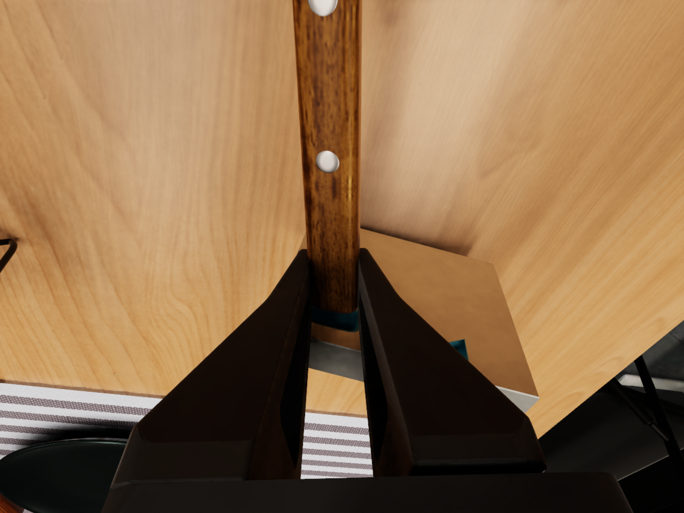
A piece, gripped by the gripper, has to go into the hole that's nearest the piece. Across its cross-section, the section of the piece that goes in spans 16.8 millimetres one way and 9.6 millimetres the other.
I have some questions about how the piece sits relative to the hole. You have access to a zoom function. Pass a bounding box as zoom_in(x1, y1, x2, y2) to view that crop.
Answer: zoom_in(270, 190, 450, 370)
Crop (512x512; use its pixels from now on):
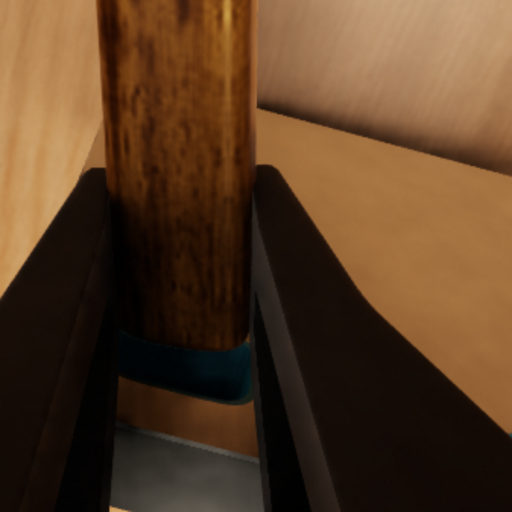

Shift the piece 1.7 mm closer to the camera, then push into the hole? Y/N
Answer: No. Tilt the piece's tail end 13 degrees right and 3 degrees farther from the camera, pivoting on its leading end. Roll it 3 degrees counterclockwise, as seen from its tail end. Then make that move, and slide it straight in.

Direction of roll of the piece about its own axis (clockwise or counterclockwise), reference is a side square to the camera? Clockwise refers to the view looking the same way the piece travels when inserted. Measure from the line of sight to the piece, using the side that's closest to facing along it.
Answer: clockwise

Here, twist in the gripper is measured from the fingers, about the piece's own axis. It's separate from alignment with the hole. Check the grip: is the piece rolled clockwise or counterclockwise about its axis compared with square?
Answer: clockwise
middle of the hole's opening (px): (182,356)
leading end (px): (185,331)
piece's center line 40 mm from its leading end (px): (178,57)
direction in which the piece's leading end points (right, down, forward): [0.01, 0.78, 0.62]
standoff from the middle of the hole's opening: 2.7 mm
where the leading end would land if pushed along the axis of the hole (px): (181,346)
